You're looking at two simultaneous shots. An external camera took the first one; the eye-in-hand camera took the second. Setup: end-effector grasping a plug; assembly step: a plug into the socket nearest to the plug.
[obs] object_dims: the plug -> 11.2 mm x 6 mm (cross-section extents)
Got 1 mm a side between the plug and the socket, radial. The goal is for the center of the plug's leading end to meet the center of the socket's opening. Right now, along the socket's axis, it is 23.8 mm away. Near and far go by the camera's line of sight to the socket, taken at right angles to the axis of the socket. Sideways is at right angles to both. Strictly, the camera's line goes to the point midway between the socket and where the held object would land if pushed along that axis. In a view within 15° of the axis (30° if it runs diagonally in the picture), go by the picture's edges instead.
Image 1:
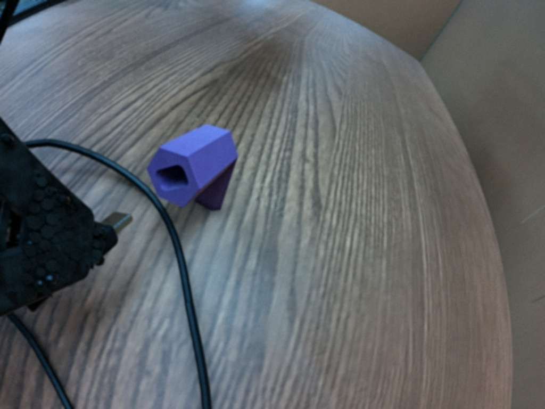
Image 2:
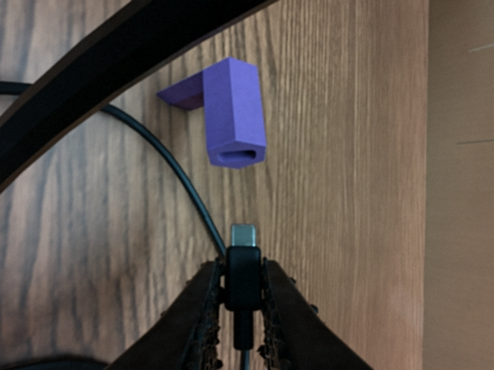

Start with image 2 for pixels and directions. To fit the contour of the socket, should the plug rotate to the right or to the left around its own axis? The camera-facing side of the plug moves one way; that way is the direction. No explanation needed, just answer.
Left
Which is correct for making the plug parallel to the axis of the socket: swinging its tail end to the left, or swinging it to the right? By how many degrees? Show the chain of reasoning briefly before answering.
Leading end at (242, 223)
30 mm back along its center line: (243, 326)
If it were straight, that would be at (251, 326)
The difference has a component of 7.9 px to the left
At about 3.49 px/mm, that's 7.9 / 3.49 = 2.3 mm
Its tail end leans asin(2.3 / 30) = 4° that way, so its leading end points to the right
=> Right, 4 deg
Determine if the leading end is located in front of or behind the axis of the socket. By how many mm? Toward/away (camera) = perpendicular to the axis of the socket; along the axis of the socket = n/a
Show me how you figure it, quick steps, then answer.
Image 2: leading end at (242, 223), socket at (237, 156)
Image 1: leading end at (124, 215), socket at (171, 178)
Let g be the gap along the axis, d the offset away from image 2's camera, and s the offset to the right in image 2
s ≈ 0.0 mm
In image 2 it looks 21.6 mm out along the axis: 0.9 g + 0.44 d = 21.6
In image 1 it looks 0.5 mm across the axis (down is positive): 0.96 d + 0.27 s = 0.5
Solving: g = 23.7 mm, d = 0.5 mm
=> Behind, 0.5 mm
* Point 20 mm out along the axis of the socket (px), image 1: (132, 206)
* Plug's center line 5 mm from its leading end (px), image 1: (112, 225)
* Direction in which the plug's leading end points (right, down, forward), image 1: [0.33, -0.49, 0.80]
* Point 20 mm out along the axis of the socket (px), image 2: (241, 211)
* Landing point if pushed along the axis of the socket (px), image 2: (237, 156)
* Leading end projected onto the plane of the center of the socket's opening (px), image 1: (171, 179)
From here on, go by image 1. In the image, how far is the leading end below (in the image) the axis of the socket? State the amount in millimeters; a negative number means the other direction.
+0.5
